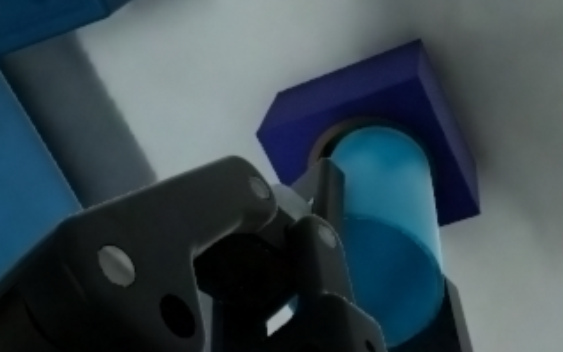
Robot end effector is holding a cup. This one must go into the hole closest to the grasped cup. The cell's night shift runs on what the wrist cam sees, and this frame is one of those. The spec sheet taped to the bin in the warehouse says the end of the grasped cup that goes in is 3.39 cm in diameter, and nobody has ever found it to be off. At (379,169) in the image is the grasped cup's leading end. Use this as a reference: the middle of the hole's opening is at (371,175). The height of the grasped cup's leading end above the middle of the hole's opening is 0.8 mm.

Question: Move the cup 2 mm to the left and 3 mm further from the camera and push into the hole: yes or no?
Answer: Yes. It's already straight, so go ahead.
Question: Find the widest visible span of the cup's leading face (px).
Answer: 100 px
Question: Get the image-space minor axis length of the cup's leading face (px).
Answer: 86 px
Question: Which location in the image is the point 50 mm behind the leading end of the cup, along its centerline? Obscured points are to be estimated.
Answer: (361,275)
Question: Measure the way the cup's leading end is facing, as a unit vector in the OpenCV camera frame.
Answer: [0.15, -0.33, 0.93]
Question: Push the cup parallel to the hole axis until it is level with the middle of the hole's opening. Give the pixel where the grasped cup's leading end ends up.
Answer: (379,167)
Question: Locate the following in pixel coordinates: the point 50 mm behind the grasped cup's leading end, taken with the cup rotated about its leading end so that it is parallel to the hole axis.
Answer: (363,270)
